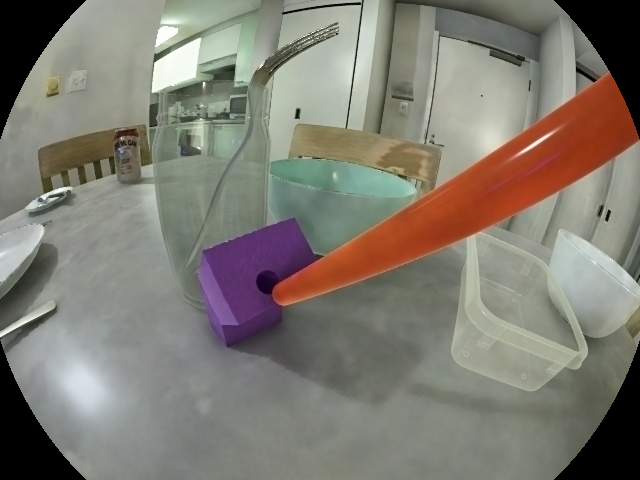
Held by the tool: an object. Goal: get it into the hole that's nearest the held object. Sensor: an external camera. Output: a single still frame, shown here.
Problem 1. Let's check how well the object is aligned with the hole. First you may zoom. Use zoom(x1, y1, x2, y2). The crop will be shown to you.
zoom(230, 240, 330, 340)
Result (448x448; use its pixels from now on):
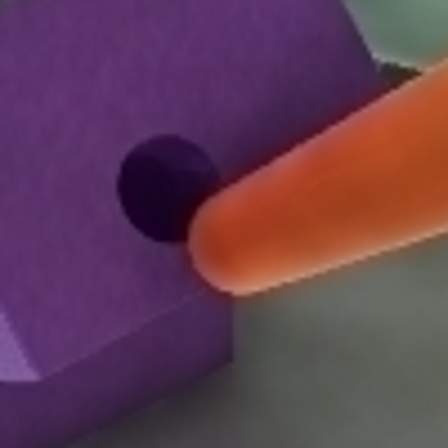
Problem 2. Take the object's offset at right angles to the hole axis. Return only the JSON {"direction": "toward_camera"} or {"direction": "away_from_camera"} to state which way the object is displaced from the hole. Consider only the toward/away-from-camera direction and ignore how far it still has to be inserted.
{"direction": "away_from_camera"}
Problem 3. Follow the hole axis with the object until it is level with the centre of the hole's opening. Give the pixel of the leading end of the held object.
x=221, y=248
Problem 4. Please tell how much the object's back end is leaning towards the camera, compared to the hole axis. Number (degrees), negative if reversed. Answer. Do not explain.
0
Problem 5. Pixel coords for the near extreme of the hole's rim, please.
x=122, y=209
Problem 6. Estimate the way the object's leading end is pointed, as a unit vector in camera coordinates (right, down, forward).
[-0.50, 0.36, 0.79]
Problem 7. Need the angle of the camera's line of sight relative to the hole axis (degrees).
21°
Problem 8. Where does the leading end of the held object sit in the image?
x=236, y=243
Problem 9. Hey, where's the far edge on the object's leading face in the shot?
x=278, y=223
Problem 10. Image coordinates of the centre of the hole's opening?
x=170, y=189
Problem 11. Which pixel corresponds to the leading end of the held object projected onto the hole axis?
x=183, y=182
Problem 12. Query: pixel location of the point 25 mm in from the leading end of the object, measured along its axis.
x=391, y=173
